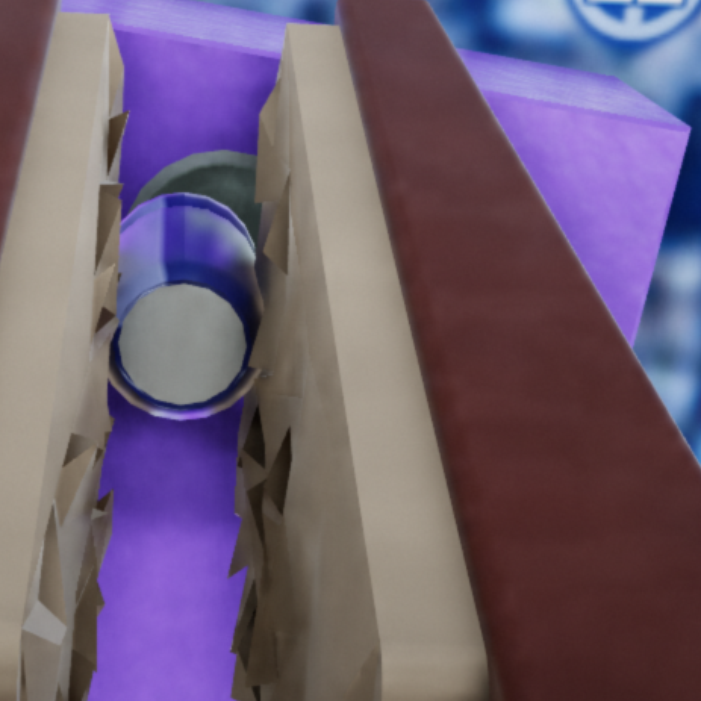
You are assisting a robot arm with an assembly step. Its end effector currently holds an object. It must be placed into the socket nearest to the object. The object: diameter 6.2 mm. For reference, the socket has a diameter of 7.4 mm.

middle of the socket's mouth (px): (221, 247)
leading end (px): (181, 261)
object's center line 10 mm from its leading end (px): (182, 336)
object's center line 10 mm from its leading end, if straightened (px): (185, 334)
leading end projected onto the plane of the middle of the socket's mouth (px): (181, 253)

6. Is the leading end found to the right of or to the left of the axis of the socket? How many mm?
left, 1.7 mm

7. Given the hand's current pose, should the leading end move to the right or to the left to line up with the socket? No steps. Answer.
right
